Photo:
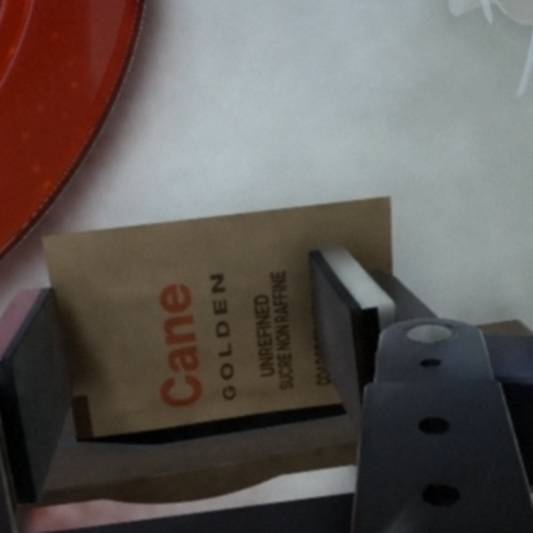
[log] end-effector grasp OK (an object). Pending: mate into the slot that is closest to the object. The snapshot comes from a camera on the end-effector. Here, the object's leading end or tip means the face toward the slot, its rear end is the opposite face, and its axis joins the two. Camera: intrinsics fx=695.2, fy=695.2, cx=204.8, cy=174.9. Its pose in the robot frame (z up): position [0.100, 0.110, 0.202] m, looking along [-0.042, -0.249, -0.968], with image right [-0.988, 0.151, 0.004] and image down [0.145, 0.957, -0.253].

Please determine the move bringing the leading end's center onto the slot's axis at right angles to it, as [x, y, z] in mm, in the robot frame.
[-0.6, -3.4, -5.8]
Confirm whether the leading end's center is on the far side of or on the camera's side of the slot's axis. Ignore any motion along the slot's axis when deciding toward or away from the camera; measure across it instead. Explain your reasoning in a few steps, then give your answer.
Leading end at (238, 416), slot at (239, 420)
Gap along the axis ≈ 5.6 mm
Pushed straight in, it lands at (241, 440)
Its miss has a component of 20.7 px towards the camera
Scale that way ≈ 3.07 px/mm
Offset = 20.7 / 3.07 = 6.7 mm
So: camera's side
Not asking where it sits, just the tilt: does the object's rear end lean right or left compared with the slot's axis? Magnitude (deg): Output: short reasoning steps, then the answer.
Leading end at (238, 416)
30 mm back along its center line: (224, 278)
If it were straight, that would be at (222, 278)
The difference has a component of 1.2 px right
At about 5.35 px/mm, that's 1.2 / 5.35 = 0.2 mm
Its rear end leans asin(0.2 / 30) = 0° that way
So: 0 deg
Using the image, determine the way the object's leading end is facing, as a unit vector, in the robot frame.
[0.03, 0.86, -0.50]
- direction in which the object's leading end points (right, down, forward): [0.10, 0.96, 0.27]
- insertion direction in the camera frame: [0.11, 0.95, 0.28]
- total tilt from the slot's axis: 1 deg
